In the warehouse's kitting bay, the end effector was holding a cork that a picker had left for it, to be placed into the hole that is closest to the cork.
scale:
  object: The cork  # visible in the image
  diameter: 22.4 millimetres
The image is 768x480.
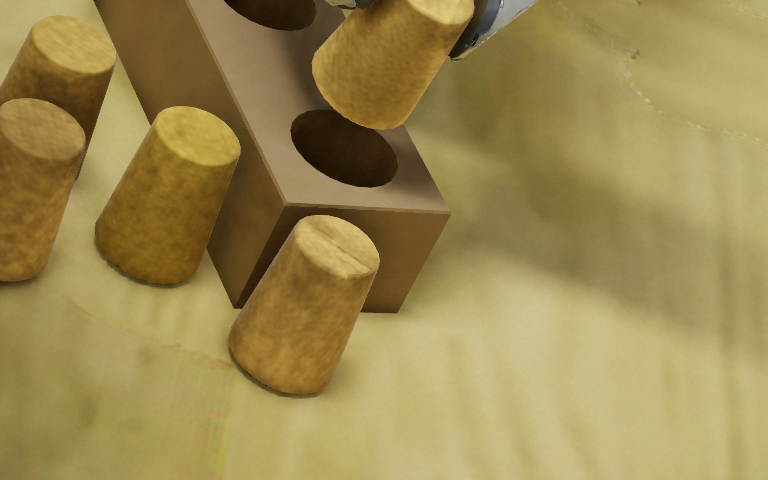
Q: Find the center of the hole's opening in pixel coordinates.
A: (344, 148)
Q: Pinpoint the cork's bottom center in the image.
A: (359, 87)
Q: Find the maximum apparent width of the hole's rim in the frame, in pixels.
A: 117
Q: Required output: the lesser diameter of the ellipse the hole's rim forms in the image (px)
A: 65
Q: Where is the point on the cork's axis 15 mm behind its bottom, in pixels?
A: (396, 39)
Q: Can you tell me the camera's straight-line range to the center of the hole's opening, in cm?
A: 57.5 cm
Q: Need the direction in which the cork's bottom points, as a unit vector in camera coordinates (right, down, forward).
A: [-0.49, 0.59, 0.64]
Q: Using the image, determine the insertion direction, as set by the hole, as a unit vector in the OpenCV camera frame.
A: [-0.38, 0.72, 0.57]
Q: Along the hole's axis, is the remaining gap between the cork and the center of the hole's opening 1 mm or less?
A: No
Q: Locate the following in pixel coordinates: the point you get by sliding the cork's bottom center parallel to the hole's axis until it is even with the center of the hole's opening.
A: (332, 142)
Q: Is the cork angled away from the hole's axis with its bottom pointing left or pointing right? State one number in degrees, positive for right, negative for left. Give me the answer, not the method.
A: -9
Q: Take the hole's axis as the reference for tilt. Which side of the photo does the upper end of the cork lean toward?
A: The right.
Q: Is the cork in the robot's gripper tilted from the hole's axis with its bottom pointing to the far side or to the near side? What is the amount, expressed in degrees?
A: 6° to the far side
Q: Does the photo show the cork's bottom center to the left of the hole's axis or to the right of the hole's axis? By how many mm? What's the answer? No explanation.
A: 2.7 mm left
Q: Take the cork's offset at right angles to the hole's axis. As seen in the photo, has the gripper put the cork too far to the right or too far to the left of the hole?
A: It has put it too far to the left.
